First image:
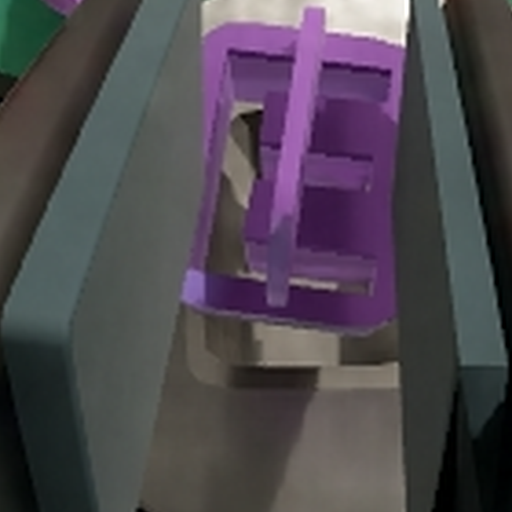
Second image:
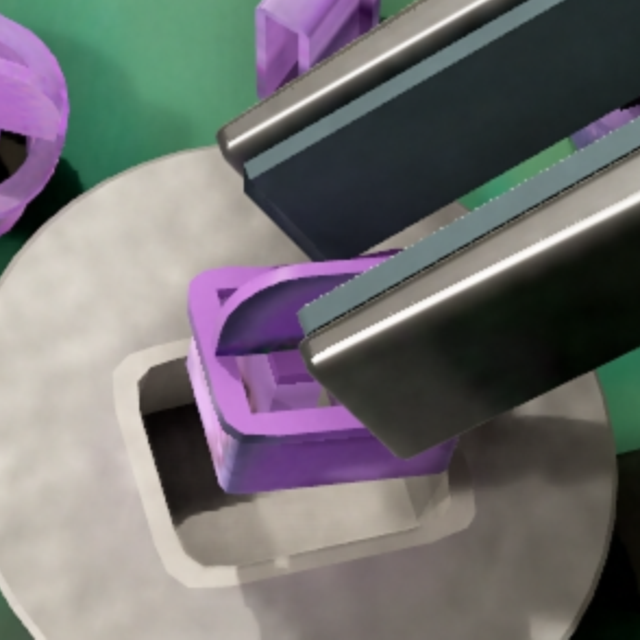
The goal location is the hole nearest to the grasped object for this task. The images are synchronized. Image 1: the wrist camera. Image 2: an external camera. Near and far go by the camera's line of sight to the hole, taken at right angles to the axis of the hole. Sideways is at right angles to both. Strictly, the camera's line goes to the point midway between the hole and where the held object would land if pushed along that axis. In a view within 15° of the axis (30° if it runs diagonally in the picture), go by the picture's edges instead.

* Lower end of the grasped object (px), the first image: (296, 208)
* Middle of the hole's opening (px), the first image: (316, 229)
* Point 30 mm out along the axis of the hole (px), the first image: (237, 97)
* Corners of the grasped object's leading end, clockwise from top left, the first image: (224, 87), (400, 110), (375, 338), (184, 312)
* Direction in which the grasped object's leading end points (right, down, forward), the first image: [-0.05, 0.39, 0.92]
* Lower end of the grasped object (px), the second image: (316, 410)
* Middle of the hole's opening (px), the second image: (293, 440)
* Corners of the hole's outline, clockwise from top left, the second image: (125, 363), (394, 310), (462, 517), (187, 576)
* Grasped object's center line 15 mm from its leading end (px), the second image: (343, 317)
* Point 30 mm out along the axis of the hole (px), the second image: (355, 317)
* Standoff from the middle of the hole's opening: 8.0 mm
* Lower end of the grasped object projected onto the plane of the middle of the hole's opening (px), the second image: (300, 441)
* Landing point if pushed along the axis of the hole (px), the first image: (313, 235)
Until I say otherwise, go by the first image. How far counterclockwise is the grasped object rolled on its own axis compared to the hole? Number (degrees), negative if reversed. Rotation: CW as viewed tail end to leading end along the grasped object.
-5
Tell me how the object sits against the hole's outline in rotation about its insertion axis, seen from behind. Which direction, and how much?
Clockwise, 5 degrees
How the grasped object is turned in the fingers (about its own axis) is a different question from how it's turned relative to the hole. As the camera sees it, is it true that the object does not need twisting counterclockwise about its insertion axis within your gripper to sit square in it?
No
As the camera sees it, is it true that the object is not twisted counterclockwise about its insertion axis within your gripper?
Yes
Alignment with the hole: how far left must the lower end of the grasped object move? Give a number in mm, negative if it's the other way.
-0.6
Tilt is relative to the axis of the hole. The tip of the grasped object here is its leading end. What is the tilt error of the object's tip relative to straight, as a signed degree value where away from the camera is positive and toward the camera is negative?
+9°
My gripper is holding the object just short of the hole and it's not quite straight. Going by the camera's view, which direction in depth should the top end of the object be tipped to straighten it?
Away from the camera
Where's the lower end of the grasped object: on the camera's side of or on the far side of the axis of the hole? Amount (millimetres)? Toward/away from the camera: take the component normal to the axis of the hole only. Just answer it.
0.5 mm to the camera's side
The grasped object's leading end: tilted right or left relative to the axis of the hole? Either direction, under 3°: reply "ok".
Left
